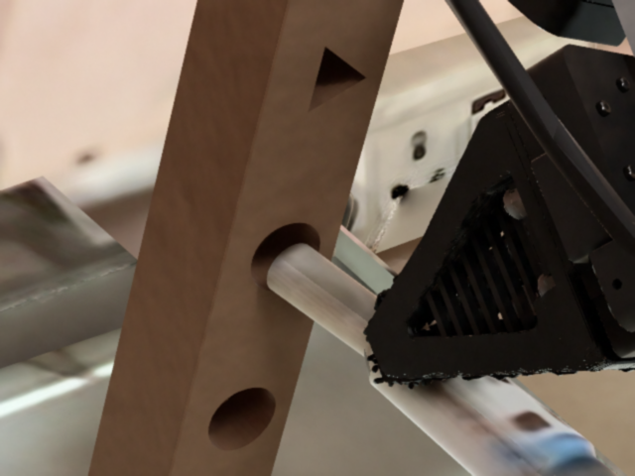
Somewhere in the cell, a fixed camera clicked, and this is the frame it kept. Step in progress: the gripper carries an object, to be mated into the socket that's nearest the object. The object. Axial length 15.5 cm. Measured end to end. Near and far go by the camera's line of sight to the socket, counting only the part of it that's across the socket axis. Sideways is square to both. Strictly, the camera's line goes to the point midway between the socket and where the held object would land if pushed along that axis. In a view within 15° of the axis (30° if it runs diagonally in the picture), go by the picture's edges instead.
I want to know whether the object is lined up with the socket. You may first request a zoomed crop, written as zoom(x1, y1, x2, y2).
zoom(180, 140, 400, 360)
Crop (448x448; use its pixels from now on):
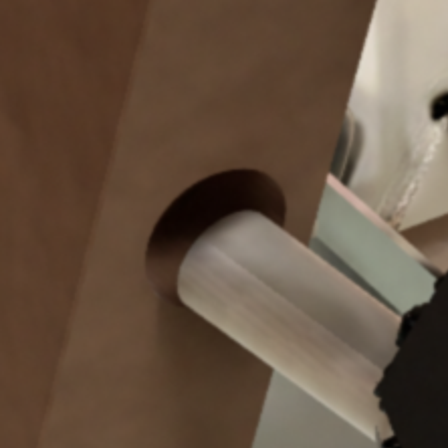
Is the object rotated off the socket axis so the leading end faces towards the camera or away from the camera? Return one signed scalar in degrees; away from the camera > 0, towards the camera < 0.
-7
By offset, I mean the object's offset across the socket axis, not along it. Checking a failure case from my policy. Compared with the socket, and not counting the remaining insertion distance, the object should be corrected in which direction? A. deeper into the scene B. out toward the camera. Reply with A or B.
B
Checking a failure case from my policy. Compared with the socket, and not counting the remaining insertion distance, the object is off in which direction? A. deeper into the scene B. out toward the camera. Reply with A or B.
A
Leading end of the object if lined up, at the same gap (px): [226, 246]
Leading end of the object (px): [223, 258]
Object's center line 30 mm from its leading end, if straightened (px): [345, 371]
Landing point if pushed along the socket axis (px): [212, 248]
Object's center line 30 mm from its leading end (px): [364, 373]
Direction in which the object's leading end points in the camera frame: [-0.64, -0.51, 0.58]
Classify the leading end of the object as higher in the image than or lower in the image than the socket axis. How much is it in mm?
Lower, 1 mm
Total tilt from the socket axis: 7°
